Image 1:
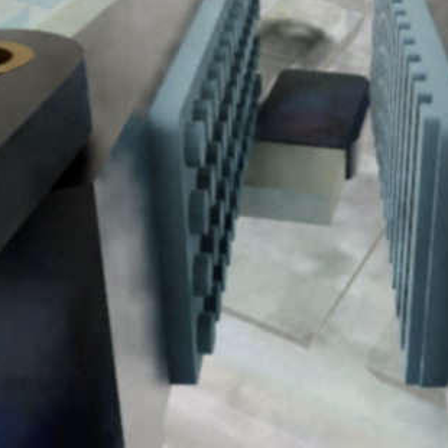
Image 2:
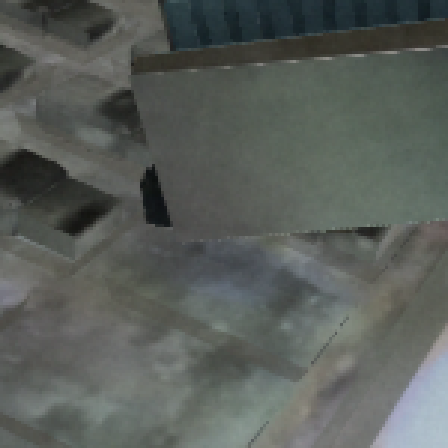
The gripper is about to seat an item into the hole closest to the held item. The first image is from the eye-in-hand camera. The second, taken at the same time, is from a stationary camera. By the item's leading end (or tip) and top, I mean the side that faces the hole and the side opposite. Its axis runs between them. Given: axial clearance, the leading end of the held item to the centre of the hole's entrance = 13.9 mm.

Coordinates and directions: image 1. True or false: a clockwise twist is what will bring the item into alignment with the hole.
True
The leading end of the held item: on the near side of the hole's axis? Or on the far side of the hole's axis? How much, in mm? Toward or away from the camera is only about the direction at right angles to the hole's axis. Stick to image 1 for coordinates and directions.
near side, 1.7 mm
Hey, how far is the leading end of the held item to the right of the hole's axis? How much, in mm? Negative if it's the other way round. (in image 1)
0.2
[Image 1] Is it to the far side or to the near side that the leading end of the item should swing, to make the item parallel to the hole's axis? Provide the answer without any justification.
far side
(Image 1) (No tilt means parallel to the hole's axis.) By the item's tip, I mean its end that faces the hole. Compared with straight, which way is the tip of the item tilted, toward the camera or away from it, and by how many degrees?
Toward the camera, 10°
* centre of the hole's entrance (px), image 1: (307, 228)
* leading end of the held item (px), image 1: (306, 165)
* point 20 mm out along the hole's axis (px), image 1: (302, 121)
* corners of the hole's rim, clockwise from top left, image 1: (306, 138), (417, 176), (309, 341), (183, 287)
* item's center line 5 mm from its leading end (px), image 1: (305, 132)
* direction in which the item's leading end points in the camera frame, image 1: [-0.01, 0.84, 0.54]
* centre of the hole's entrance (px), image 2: (235, 284)
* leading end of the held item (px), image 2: (257, 209)
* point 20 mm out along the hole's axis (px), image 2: (249, 173)
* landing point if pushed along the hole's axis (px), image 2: (246, 284)
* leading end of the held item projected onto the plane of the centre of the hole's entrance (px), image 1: (309, 237)
